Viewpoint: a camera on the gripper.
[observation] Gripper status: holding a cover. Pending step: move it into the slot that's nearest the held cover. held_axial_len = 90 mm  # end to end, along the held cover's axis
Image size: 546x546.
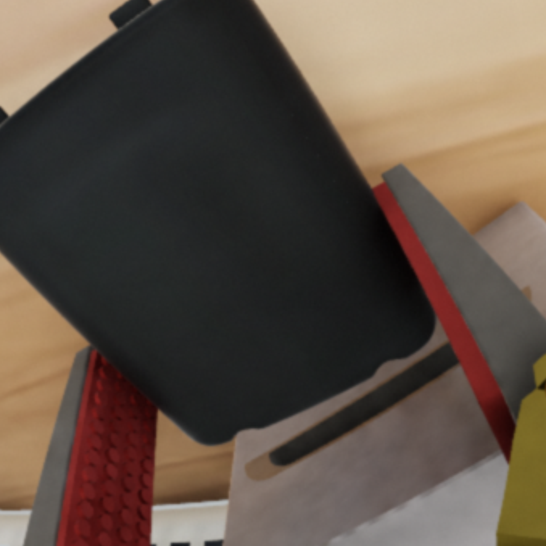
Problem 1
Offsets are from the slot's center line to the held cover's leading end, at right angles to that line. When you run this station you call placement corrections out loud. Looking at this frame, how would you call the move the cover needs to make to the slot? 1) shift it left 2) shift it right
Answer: 2

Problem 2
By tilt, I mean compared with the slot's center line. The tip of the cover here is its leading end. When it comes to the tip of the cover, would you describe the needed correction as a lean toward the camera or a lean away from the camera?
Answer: Toward

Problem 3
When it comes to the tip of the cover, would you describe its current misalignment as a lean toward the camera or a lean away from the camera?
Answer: Away

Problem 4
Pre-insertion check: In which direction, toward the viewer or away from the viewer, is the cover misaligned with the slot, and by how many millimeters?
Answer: Away from the viewer, 3.3 mm

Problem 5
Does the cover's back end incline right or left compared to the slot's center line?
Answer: Right

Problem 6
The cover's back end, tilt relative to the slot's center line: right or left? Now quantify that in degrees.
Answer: 4° right
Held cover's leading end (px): [318, 398]
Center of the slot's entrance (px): [381, 398]
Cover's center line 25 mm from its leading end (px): [259, 327]
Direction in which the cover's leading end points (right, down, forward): [0.54, 0.67, 0.51]
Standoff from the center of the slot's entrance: 9.7 mm
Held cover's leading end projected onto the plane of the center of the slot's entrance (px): [343, 423]
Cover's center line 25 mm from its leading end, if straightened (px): [246, 325]
